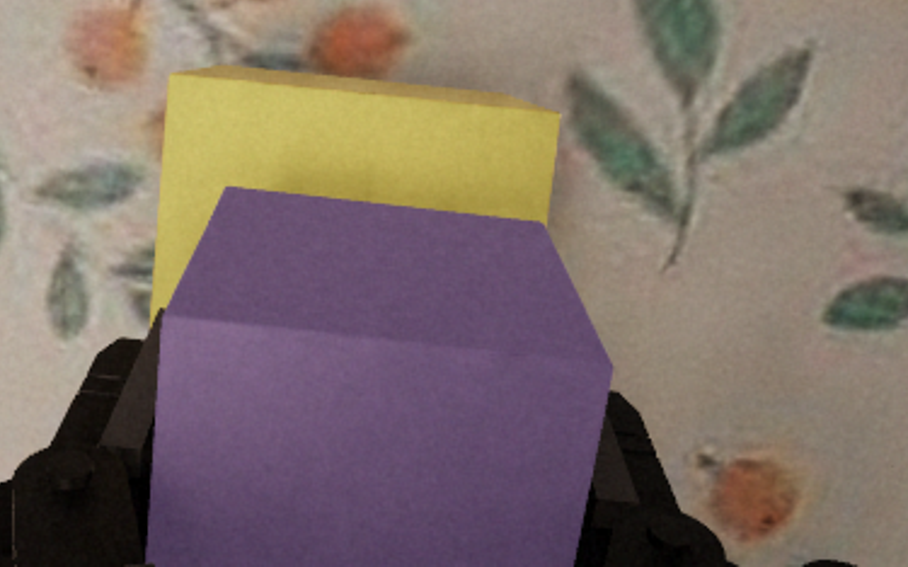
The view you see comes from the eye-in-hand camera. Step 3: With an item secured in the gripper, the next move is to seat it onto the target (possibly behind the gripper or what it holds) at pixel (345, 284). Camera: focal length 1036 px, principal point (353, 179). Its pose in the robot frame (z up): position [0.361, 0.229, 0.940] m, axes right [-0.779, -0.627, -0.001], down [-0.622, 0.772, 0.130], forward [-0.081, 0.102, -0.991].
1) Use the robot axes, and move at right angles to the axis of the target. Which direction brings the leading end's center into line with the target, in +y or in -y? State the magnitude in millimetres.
-y, 2.4 mm

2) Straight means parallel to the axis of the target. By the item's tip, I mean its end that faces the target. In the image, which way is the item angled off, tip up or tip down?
Tip up

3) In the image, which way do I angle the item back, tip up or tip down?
Tip down

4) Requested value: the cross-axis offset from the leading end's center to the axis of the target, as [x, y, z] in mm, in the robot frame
[6.5, -2.4, 0.0]

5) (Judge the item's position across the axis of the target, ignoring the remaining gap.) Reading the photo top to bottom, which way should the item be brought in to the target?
Toward the top

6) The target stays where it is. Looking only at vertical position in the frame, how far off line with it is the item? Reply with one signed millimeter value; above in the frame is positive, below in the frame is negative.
-5.9 mm

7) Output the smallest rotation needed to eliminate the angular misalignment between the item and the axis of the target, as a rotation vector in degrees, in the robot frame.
[7, 5, 0]

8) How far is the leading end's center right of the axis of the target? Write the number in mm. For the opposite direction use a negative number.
+3.5

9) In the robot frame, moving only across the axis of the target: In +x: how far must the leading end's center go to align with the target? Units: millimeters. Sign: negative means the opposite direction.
+6.5

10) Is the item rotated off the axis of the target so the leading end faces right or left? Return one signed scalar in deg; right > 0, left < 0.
+1
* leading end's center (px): (366, 349)
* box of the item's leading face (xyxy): [201, 184, 544, 500]
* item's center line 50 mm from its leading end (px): (362, 537)
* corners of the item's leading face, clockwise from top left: (225, 184), (544, 221), (495, 500), (201, 467)
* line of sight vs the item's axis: 26 deg
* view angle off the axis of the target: 13 deg
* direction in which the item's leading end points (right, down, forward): [0.02, -0.28, 0.96]

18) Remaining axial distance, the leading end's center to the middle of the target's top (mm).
Can't tell exactly from nearly end-on: probably 3 to 23 mm. A look from the side would settle it.
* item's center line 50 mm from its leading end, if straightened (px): (371, 477)
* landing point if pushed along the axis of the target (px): (365, 316)
